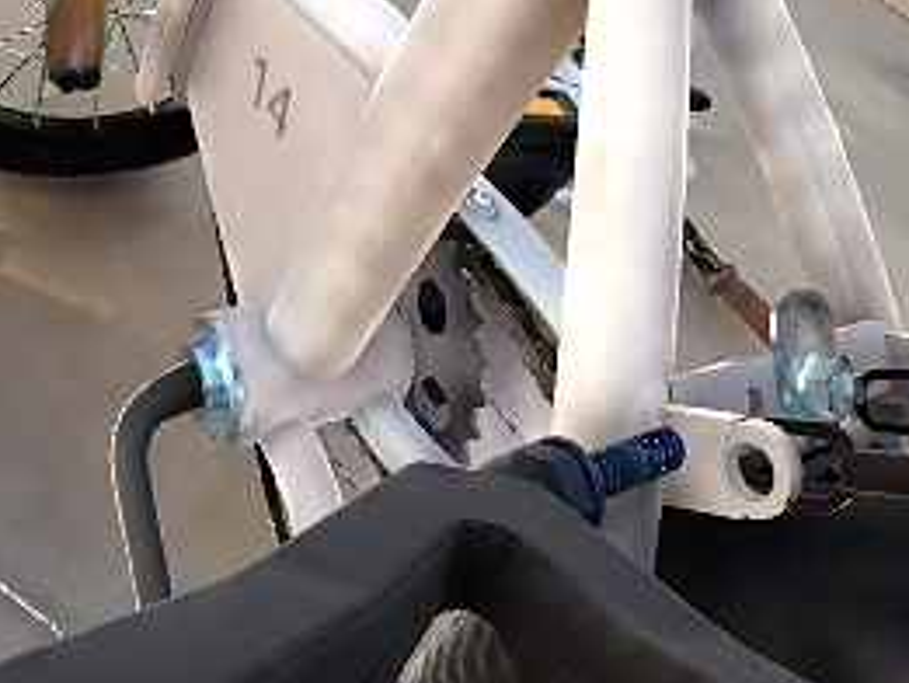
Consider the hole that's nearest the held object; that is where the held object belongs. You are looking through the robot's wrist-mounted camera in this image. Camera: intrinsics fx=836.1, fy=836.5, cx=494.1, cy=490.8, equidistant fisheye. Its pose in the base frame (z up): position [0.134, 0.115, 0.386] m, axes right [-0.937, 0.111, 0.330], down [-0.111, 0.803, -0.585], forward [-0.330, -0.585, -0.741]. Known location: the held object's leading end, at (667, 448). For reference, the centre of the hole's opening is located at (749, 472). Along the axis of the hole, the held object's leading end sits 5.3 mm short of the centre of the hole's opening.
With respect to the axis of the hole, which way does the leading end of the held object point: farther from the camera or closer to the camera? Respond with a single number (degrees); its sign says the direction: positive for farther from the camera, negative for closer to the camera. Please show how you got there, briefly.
If it were straight, the held object would be seen about 42° from end-on
It's seen about 43° from end-on
Its rear end leans 43 - 42 = 1° farther from the camera, so its leading end points closer to the camera
Answer: -1
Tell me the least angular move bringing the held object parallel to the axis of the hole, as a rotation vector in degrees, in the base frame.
[1, -1, 0]
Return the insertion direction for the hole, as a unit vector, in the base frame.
[-0.88, -0.47, -0.02]
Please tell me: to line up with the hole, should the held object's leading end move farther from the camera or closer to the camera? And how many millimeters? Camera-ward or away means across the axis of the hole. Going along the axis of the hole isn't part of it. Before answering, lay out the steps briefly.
Leading end at (667, 448), hole at (749, 472)
Gap along the axis ≈ 5.3 mm
Pushed straight in, it lands at (693, 438)
Its miss has a component of 38.8 px farther from the camera
Scale that way ≈ 6.21 px/mm
Offset = 38.8 / 6.21 = 6.2 mm
Answer: 6.2 mm closer
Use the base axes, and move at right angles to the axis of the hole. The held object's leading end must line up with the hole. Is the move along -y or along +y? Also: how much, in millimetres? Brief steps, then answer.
Move down in the image ≈ 6.6 mm, along [-0.44, 0.82, -0.37]
Move farther from the camera ≈ -6.2 mm, along [0.19, -0.32, -0.93]
y: 6.6 × 0.82 + -6.2 × -0.32 = 7.4 mm
Answer: 7.4 mm +y
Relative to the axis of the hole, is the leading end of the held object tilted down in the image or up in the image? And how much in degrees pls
0 degrees
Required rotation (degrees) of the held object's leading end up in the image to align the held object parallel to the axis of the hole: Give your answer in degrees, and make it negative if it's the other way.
0
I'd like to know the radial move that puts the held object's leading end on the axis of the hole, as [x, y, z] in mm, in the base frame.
[-4.0, 7.4, 3.4]
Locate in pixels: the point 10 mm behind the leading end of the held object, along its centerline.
(611, 470)
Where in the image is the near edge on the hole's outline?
(771, 463)
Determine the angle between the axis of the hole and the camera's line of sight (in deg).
38
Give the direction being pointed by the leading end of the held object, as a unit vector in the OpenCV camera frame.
[0.77, -0.28, 0.57]
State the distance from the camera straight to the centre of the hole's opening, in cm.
10.3 cm
